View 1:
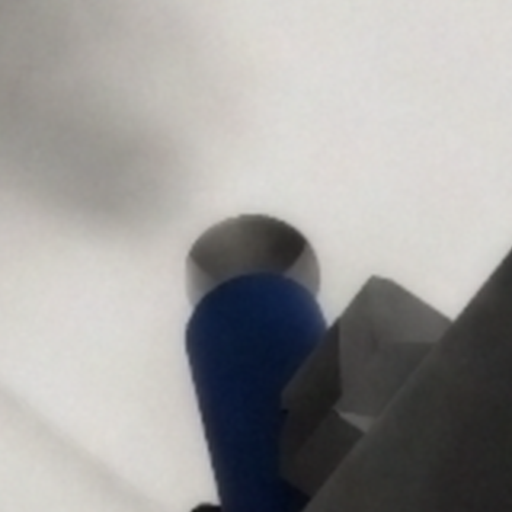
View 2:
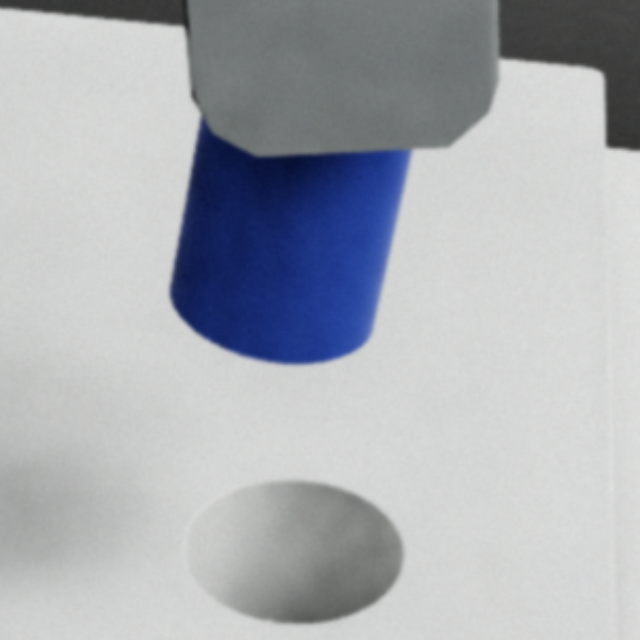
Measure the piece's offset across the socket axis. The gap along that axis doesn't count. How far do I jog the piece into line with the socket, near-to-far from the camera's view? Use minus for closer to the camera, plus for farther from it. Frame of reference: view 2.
-2 mm
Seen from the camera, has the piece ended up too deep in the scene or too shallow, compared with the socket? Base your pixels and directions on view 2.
Too deep
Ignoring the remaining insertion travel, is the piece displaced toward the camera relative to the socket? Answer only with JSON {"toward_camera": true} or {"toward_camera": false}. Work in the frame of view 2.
{"toward_camera": false}
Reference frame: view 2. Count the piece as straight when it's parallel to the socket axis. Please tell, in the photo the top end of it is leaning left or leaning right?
right
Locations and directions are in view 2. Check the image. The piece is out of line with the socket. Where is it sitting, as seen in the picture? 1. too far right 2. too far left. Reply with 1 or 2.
2
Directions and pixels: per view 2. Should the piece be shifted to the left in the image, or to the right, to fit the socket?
It should be shifted to the right.
